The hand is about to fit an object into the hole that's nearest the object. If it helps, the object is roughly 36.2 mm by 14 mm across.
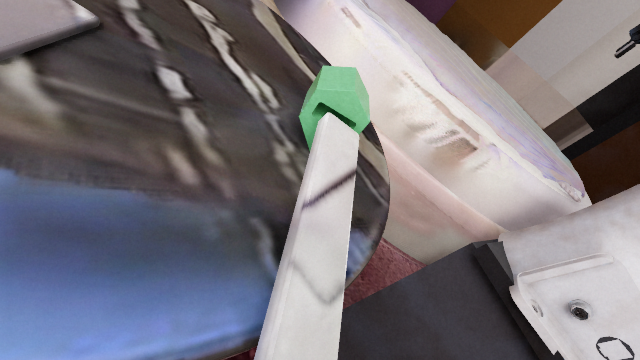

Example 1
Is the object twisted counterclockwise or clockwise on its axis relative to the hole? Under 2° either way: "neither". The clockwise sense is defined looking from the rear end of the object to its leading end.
clockwise

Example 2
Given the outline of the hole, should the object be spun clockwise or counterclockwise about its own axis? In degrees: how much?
8° counterclockwise

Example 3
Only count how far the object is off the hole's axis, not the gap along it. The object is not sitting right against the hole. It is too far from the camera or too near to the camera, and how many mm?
Too far from the camera, by 4.0 mm.

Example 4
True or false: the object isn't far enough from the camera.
False

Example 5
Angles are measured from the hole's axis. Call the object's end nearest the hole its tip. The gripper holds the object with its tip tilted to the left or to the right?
The tip is tilted to the right.

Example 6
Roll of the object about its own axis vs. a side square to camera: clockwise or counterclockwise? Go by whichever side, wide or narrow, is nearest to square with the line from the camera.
clockwise

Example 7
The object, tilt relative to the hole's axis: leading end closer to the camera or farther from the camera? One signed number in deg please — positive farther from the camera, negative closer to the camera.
-6
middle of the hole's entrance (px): (334,119)
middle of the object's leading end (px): (339,127)
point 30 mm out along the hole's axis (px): (331,138)
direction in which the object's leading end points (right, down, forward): [0.16, -0.73, 0.67]
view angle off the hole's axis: 29°
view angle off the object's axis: 37°
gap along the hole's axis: 4.5 mm
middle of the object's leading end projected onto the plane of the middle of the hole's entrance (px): (339,124)
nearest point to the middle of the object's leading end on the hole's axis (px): (333,122)
